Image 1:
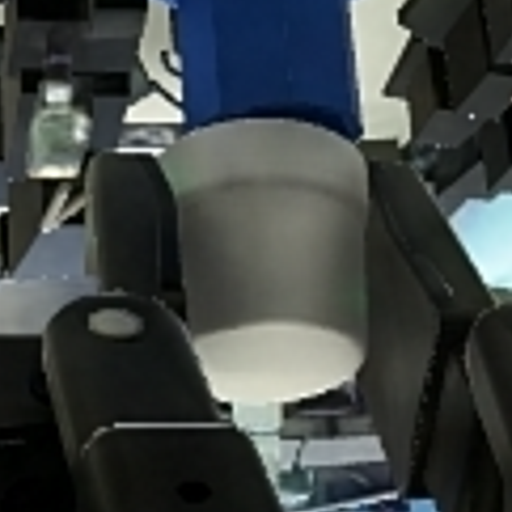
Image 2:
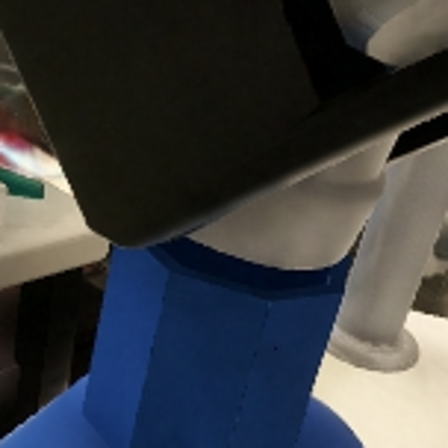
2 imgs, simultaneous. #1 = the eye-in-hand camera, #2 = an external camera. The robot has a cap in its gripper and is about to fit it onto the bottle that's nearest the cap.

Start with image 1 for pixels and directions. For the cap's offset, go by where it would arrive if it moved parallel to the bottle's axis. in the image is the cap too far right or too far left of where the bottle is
too far left
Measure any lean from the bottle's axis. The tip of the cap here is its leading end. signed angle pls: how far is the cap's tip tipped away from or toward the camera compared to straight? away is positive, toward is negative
+12°
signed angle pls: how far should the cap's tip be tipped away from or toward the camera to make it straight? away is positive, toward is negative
-12°
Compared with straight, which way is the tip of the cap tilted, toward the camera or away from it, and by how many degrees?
Away from the camera, 12°
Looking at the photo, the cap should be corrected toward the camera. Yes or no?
Yes
